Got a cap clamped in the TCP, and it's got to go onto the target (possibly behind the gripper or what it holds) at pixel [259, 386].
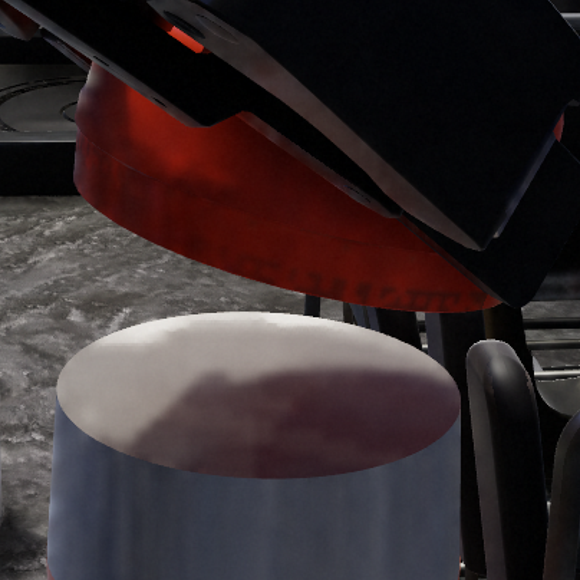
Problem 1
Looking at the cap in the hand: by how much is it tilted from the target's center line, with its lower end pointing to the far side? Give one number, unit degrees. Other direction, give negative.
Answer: -5
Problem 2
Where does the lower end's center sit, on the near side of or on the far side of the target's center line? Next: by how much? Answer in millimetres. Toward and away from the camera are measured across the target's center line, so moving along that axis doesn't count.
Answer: near side, 0.1 mm
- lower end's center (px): (294, 229)
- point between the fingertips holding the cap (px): (395, 183)
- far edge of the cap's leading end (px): (291, 177)
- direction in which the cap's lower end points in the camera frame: [-0.25, 0.92, 0.31]
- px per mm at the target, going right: 6.1
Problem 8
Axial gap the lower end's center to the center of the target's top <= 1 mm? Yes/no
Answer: no
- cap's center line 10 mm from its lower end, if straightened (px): (297, 169)
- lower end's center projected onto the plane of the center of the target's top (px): (288, 388)
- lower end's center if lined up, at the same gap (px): (265, 228)
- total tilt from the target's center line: 13 deg
